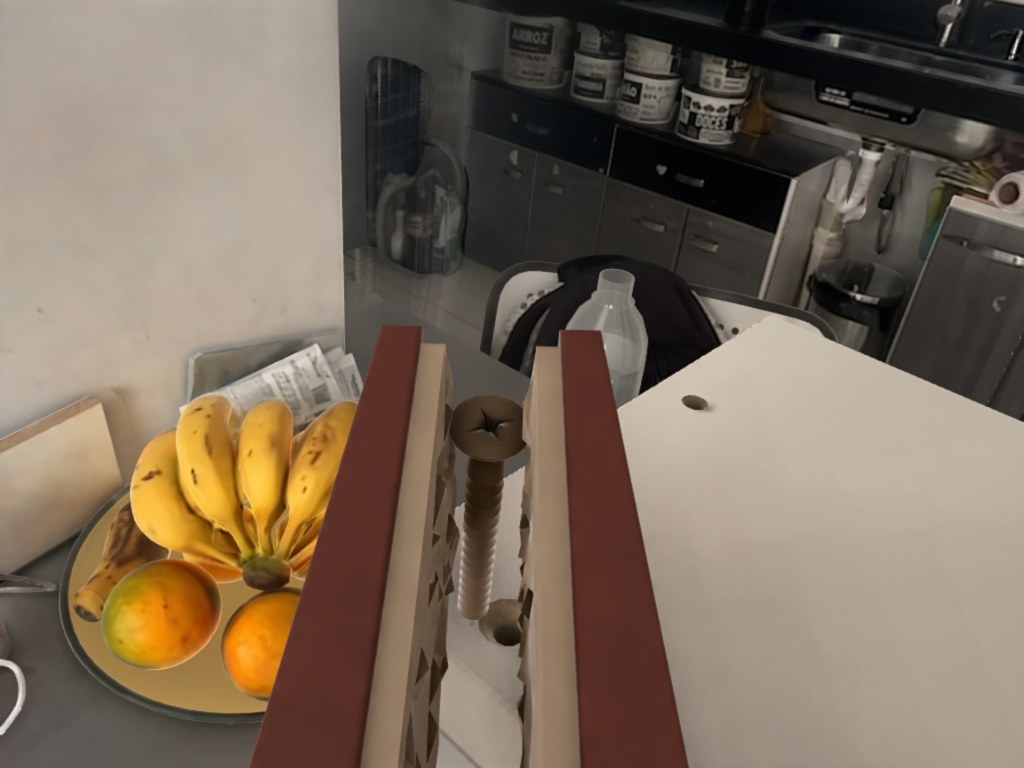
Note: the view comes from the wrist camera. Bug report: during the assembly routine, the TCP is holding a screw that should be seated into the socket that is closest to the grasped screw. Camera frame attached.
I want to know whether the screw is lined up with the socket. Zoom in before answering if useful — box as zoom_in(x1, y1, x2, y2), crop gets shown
zoom_in(250, 410, 580, 740)
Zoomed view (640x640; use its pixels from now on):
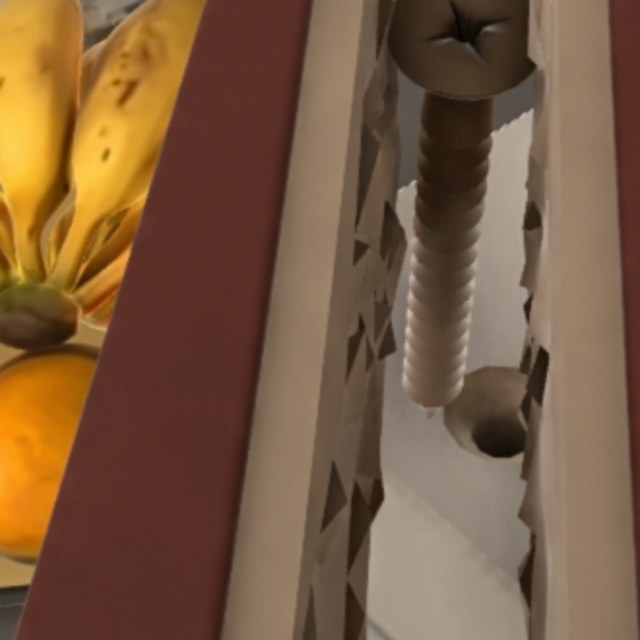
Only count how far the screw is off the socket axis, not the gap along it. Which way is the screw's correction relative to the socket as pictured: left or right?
Right
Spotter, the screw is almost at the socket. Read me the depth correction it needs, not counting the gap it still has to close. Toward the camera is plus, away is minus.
-2 mm
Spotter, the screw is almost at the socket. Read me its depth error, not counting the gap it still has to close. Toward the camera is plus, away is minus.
+2 mm
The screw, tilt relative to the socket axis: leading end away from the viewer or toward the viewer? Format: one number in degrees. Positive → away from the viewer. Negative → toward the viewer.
13
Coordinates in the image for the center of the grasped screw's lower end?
(429, 419)
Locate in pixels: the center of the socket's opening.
(503, 413)
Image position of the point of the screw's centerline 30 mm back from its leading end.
(457, 119)
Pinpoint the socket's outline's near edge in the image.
(499, 455)
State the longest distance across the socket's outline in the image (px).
104 px
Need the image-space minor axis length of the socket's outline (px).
81 px
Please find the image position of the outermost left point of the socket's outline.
(451, 406)
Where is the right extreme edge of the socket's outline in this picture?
(555, 419)
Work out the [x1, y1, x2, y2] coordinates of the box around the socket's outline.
[452, 373, 554, 455]
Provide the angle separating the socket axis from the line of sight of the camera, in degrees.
41°
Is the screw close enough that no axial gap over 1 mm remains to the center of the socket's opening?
Yes
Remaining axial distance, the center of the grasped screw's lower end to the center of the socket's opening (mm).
1 mm
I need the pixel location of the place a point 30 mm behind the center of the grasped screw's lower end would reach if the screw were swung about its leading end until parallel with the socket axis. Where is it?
(468, 23)
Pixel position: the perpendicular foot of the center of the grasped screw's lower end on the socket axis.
(504, 405)
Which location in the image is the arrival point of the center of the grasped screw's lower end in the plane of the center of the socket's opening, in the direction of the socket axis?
(428, 427)
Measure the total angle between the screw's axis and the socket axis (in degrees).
13°
